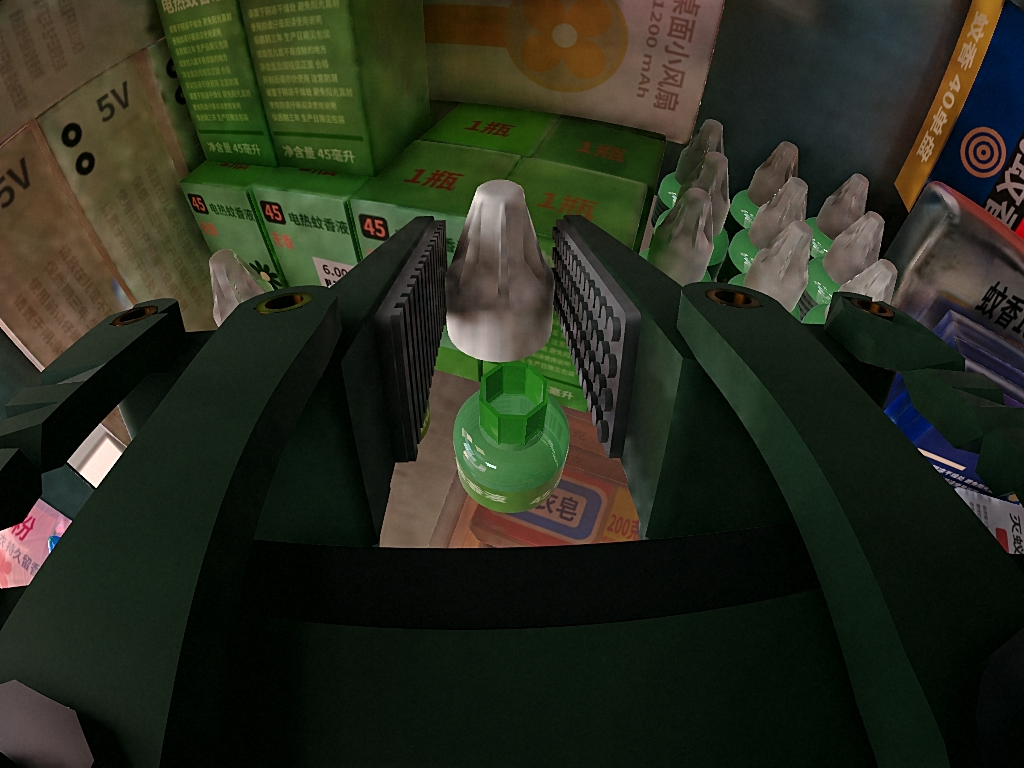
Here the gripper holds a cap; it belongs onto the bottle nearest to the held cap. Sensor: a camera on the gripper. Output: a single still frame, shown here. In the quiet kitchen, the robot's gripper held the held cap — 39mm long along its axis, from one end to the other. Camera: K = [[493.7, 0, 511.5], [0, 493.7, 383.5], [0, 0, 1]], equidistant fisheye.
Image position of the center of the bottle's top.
[513, 389]
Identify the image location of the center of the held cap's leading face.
[499, 325]
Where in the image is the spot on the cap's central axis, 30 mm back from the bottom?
[499, 224]
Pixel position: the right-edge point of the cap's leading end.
[551, 326]
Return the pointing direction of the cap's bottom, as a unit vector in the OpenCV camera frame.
[-0.02, 0.66, 0.75]
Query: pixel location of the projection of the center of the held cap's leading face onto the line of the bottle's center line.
[516, 332]
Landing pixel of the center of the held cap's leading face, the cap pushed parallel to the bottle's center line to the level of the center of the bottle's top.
[499, 382]
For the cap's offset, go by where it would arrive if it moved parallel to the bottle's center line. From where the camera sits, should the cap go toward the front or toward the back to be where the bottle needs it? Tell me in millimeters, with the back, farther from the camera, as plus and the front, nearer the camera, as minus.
-2.5 mm
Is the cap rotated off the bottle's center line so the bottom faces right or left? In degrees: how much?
Right, 1°
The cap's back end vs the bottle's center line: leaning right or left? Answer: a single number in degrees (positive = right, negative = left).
-1
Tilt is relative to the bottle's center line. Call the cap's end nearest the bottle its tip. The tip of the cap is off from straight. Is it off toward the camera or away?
toward
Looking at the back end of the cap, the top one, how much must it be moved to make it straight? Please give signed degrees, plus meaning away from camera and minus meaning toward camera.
-6°
